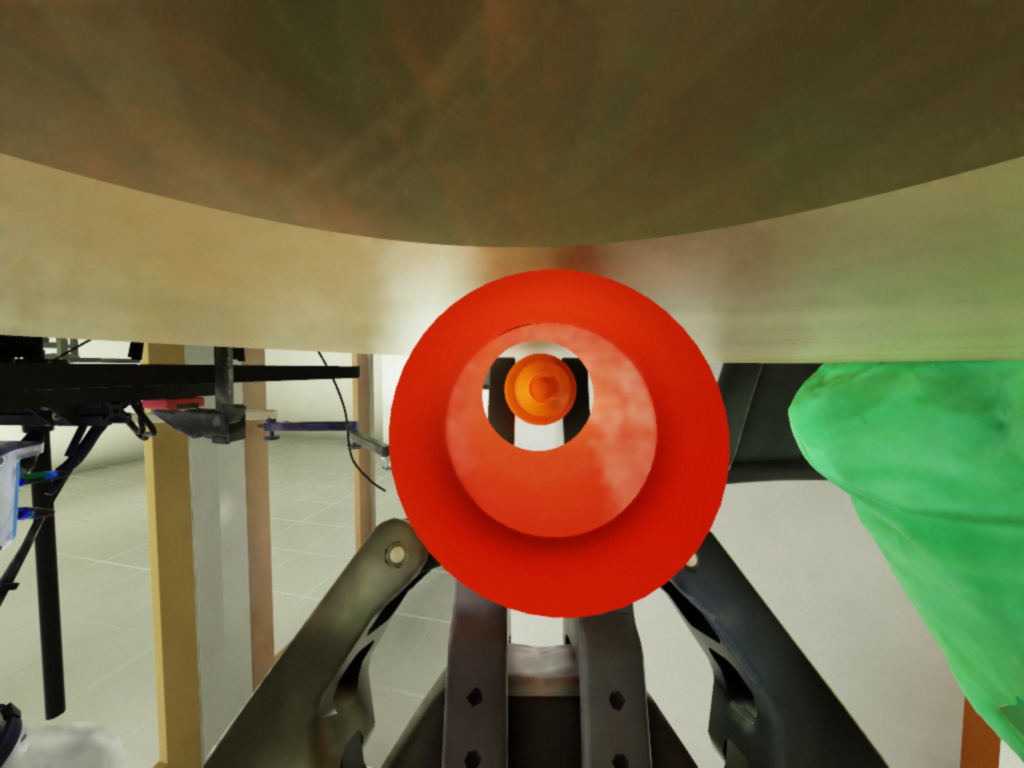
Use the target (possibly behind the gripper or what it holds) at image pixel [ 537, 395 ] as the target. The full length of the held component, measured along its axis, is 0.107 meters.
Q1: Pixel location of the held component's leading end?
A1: (545,387)
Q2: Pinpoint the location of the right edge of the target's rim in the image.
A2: (593,396)
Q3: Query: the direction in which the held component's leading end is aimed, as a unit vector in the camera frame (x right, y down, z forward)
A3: [-0.03, -0.03, -1.00]
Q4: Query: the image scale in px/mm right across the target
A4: 9.1
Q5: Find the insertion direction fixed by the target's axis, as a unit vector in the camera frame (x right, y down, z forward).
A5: [-0.05, 0.04, -1.00]
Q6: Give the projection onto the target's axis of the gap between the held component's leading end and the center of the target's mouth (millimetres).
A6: 25
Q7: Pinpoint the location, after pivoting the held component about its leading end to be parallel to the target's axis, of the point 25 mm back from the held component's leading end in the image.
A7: (540,382)
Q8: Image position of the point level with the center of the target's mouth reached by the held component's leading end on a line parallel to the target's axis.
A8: (556,398)
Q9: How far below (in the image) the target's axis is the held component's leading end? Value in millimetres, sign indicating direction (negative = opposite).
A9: 0
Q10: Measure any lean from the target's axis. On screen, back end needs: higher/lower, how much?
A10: Higher, 4°
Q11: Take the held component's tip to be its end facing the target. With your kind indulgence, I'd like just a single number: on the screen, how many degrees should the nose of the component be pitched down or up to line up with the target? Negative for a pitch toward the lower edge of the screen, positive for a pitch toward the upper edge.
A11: -4°
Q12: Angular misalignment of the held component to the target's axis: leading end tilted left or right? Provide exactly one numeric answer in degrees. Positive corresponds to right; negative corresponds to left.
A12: +1
